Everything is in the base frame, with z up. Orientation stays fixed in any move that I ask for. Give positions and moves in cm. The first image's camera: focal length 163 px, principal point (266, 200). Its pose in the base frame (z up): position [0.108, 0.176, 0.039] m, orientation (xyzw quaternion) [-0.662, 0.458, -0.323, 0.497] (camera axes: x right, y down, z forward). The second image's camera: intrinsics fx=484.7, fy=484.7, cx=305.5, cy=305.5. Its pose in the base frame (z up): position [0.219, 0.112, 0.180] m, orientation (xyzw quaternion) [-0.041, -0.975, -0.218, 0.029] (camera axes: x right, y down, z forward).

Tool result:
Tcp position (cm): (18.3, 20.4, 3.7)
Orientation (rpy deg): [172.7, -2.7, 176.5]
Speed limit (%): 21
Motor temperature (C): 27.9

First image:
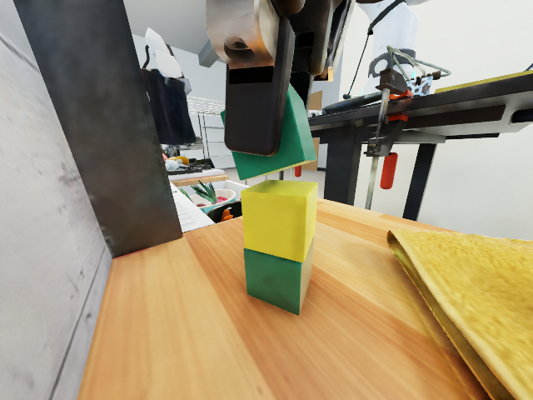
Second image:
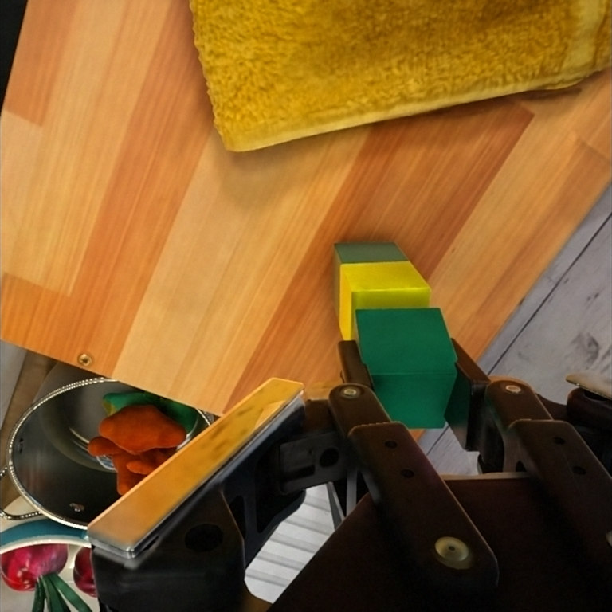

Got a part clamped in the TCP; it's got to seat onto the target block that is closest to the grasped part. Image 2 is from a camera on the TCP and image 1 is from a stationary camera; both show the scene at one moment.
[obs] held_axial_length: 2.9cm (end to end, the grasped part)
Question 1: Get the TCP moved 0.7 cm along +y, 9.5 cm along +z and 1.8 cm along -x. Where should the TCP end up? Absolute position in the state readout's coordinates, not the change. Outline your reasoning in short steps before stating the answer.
Now at (18.3, 20.4, 3.7)
Move by (-1.8, 0.7, 9.5)
x: 18.3 - 1.8 = 16.5
y: 20.4 + 0.7 = 21.1
z: 3.7 + 9.5 = 13.2
Answer: (16.5, 21.1, 13.2)
